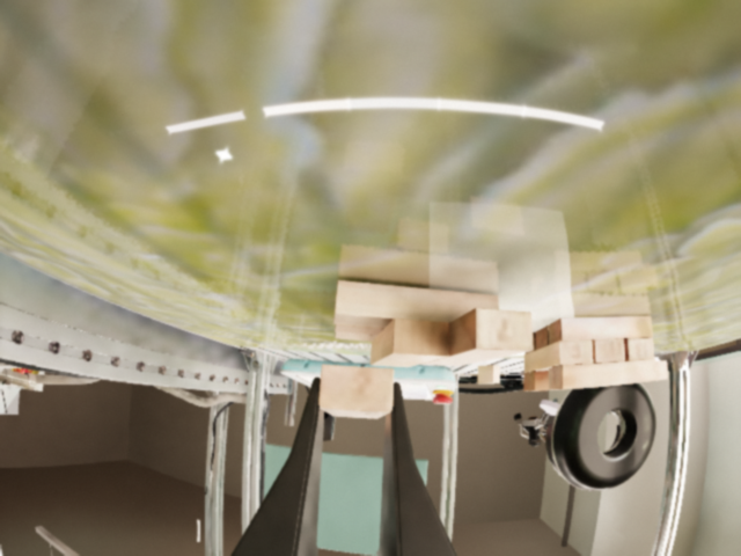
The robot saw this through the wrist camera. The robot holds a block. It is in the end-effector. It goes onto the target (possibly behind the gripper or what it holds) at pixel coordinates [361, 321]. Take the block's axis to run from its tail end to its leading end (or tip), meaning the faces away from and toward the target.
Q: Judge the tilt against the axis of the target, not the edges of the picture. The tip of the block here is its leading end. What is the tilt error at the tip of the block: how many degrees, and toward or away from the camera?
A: 7° away from the camera
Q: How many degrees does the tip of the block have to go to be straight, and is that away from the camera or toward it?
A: 7°, toward the camera
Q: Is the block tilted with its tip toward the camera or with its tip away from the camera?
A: It's tilted 7° with its tip away from the camera.
